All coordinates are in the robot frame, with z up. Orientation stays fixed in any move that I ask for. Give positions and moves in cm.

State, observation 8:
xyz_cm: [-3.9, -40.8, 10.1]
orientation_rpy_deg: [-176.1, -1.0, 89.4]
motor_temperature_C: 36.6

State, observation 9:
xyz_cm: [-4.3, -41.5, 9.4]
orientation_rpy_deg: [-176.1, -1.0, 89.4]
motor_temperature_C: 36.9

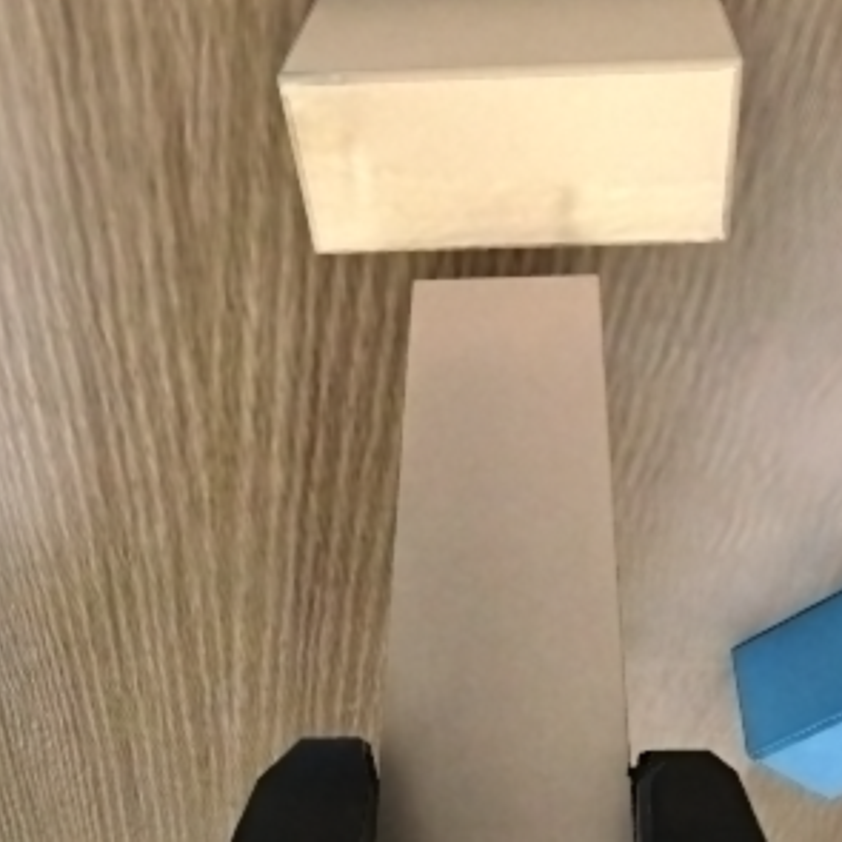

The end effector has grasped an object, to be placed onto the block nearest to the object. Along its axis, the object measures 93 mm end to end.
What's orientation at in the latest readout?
[-176.1, -1.0, 89.4]

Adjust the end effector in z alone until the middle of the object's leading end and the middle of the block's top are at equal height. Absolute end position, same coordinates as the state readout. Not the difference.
[-4.3, -41.5, 9.1]

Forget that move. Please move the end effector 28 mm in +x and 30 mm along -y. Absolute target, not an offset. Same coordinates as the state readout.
[-1.5, -44.5, 9.4]
